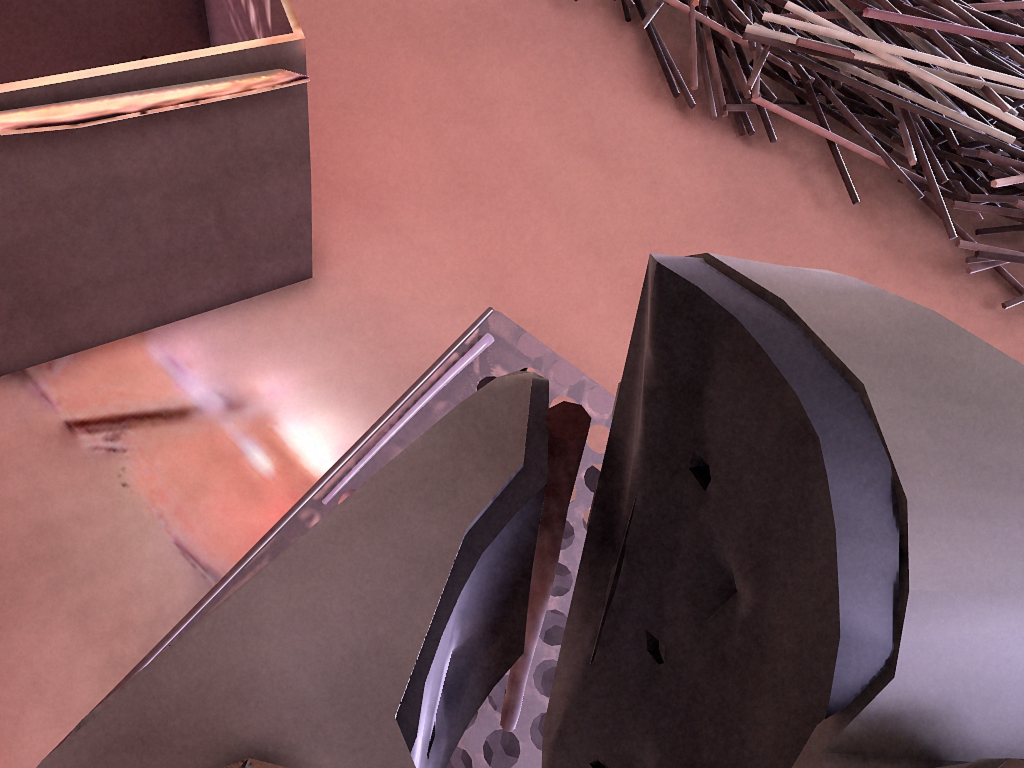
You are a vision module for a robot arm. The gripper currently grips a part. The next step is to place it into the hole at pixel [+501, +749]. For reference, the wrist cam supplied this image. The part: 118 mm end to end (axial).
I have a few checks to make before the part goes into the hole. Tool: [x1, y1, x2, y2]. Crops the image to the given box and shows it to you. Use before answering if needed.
[440, 608, 600, 768]
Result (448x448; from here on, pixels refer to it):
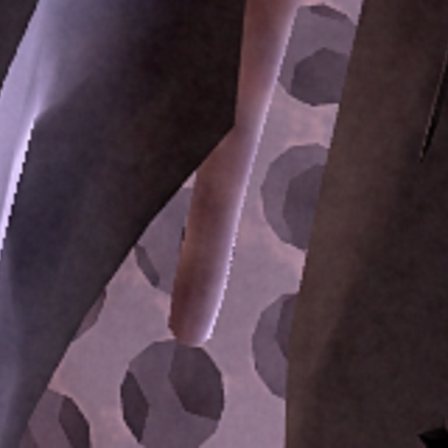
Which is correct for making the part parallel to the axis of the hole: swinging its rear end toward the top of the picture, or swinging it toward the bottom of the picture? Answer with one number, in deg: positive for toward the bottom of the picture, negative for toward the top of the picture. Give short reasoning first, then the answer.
Leading end at (191, 322)
50 mm back along its center line: (228, 135)
If it were straight, that would be at (347, 260)
The difference has a component of 124.2 px toward the top of the picture
At about 20.18 px/mm, that's 124.2 / 20.18 = 6.2 mm
Its rear end leans asin(6.2 / 50) = 7° that way, so its leading end points toward the bottom of the picture
Final answer: 7
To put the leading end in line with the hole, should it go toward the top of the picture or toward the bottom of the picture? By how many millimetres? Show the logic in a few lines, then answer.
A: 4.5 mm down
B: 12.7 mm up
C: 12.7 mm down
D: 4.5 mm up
Leading end at (191, 322), hole at (173, 397)
Gap along the axis ≈ 11.4 mm
Pushed straight in, it lands at (167, 332)
Its miss has a component of 64.5 px toward the top of the picture
Scale that way ≈ 14.42 px/mm
Offset = 64.5 / 14.42 = 4.5 mm
Final answer: A
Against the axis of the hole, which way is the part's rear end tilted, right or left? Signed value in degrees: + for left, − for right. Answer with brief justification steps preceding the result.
Leading end at (191, 322)
50 mm back along its center line: (228, 135)
If it were straight, that would be at (347, 260)
The difference has a component of 114.2 px left
At about 18.66 px/mm, that's 114.2 / 18.66 = 6.1 mm
Its rear end leans asin(6.1 / 50) = 7° that way, so its leading end points right
Final answer: 7
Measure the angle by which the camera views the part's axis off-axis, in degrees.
11 degrees
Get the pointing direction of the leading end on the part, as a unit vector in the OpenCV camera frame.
[-0.04, 0.55, 0.83]
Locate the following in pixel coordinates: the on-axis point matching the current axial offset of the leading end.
(198, 391)
